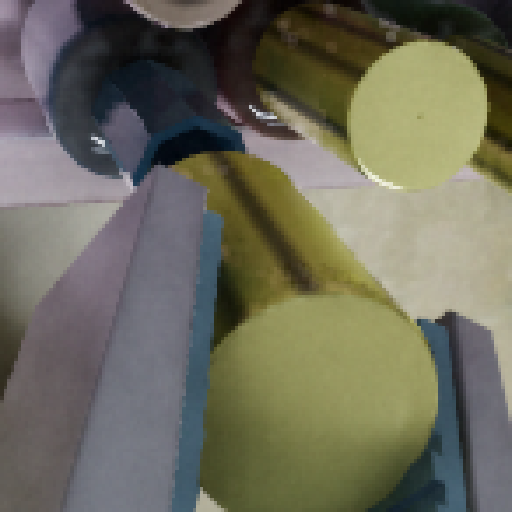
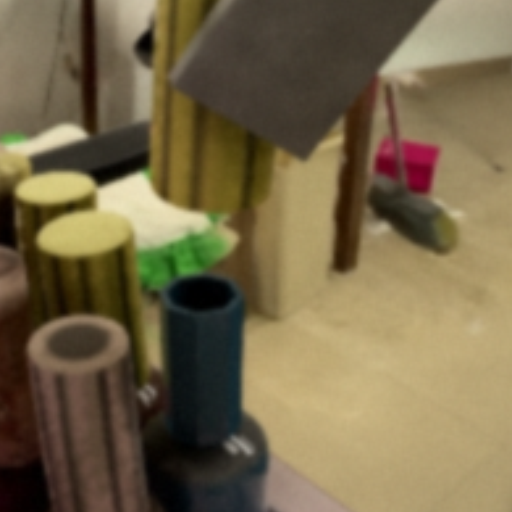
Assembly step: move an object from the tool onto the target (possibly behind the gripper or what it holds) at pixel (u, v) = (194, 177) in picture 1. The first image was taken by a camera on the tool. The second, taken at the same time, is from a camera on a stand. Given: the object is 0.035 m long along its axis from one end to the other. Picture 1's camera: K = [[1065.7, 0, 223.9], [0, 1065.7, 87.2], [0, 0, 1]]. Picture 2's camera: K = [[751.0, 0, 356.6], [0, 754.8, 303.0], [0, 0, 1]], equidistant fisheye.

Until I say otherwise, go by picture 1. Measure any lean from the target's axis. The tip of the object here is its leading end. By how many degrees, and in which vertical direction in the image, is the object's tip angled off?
2° down
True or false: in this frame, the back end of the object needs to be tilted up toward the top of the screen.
False
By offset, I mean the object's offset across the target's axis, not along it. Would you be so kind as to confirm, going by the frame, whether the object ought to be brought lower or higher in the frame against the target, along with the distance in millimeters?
Lower, 1.1 mm
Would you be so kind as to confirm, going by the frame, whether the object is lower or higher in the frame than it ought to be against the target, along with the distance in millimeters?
Higher, 1.1 mm
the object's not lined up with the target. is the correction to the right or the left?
to the right
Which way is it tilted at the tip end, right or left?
right
